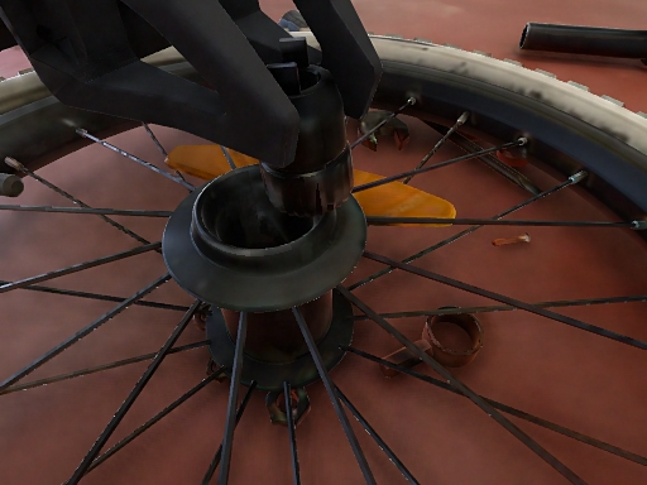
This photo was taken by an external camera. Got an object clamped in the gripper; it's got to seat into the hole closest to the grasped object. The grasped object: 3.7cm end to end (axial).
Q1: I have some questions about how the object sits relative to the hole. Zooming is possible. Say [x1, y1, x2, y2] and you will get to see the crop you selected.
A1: [130, 0, 510, 380]
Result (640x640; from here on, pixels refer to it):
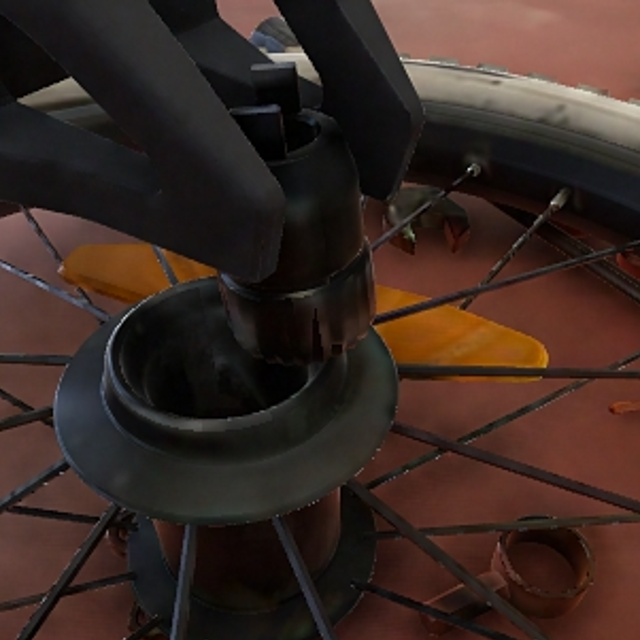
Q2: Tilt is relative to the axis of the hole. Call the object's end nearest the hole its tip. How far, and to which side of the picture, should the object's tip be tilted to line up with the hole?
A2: 6° to the left
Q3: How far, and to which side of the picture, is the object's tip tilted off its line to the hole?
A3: 6° to the right
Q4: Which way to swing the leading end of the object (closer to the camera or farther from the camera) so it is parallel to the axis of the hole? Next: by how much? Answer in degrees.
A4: farther, 1 degree
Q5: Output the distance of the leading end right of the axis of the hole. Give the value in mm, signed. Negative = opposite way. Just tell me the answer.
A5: 13
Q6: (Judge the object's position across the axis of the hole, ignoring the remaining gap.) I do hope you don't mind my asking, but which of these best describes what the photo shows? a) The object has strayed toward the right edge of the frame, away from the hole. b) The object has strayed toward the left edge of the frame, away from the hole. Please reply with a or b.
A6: a
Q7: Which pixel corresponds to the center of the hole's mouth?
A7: (223, 340)
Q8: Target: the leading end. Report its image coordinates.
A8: (304, 322)
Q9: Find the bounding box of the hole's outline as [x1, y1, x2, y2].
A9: [116, 278, 327, 417]
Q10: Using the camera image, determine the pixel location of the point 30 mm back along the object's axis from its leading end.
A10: (273, 141)
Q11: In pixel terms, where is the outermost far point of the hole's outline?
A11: (221, 278)
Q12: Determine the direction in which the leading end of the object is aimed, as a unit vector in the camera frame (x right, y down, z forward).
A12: [0.11, 0.68, 0.72]
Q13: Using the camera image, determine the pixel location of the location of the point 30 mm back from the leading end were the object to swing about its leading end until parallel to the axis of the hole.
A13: (299, 141)
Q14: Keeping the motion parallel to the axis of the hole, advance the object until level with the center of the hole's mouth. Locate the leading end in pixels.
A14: (305, 336)
